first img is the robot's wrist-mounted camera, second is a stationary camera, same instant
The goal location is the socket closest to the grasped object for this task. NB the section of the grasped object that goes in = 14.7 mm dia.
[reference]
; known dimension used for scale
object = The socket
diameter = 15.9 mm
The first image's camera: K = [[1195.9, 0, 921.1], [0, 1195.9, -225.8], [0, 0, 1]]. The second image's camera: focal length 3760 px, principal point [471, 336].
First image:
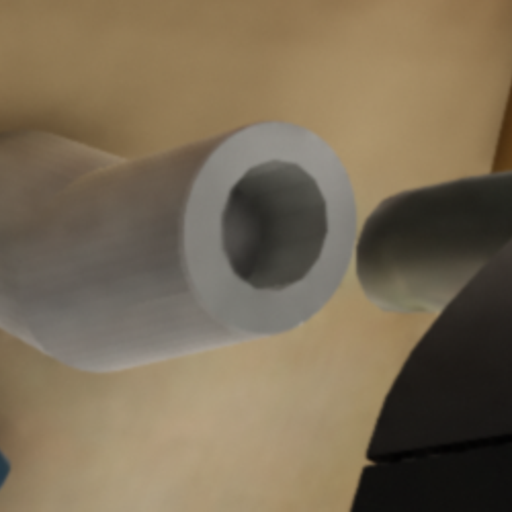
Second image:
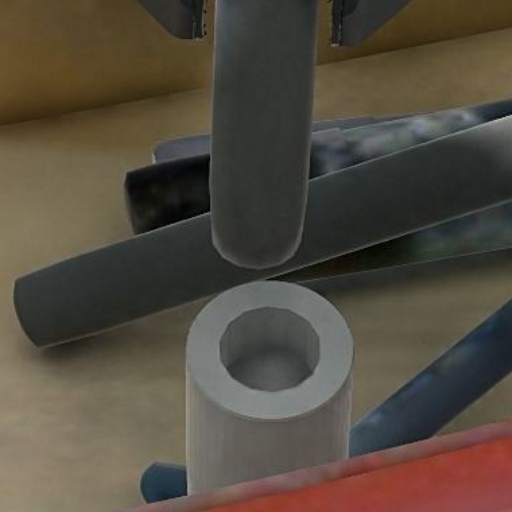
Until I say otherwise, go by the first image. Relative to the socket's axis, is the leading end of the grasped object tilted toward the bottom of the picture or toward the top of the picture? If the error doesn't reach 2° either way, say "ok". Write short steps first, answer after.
Leading end at [394, 252]
10 mm back along its center line: [456, 244]
If it were straight, that would be at [460, 236]
The difference has a component of 7.5 px toward the bottom of the picture
At about 8.96 px/mm, that's 7.5 / 8.96 = 0.8 mm
Its back end leans asin(0.8 / 10) = 5° that way, so its leading end points toward the top of the picture
Final answer: Up

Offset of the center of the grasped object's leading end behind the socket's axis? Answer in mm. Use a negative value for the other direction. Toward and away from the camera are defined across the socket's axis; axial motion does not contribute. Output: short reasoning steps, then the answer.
The first image: leading end at [394, 252], socket at [276, 223]
The second image: leading end at [255, 242], socket at [270, 349]
Let g be the gap along the axis, d the offset away from the first image's camera, and s the offset downward in the first image
s ≈ 6.7 mm
In the first image it looks 11.7 mm out along the axis: 0.66 g + 0.75 d - 0.02 s = 11.7
In the second image it looks 16.0 mm out along the axis: 0.55 g - 0.47 d + 0.69 s = 16.0
Solving: g = 19.5 mm, d = -1.4 mm
Final answer: -1.4

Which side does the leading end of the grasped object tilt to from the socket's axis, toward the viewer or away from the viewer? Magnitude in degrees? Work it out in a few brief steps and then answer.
If it were straight, the grasped object would be seen about 45° from end-on
It's seen about 41° from end-on
Its back end leans 45 - 41 = 4° toward the viewer, so its leading end points away from the viewer
Final answer: 4° away

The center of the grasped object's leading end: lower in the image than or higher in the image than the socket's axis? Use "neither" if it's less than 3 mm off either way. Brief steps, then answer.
Leading end at [394, 252], socket at [276, 223]
Gap along the axis ≈ 19.6 mm
Pushed straight in, it lands at [272, 281]
Its miss has a component of 55.5 px toward the bottom of the picture
Scale that way ≈ 8.31 px/mm
Offset = 55.5 / 8.31 = 6.7 mm
Final answer: Lower
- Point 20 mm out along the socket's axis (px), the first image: [398, 192]
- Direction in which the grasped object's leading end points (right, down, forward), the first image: [-0.89, 0.24, 0.39]
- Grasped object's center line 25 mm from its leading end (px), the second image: [261, 128]
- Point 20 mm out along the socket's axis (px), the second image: [272, 275]
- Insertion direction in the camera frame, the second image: [-0.06, 0.55, 0.83]
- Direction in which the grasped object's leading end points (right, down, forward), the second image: [-0.08, 0.64, 0.76]
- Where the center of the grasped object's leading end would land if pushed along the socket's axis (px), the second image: [254, 314]
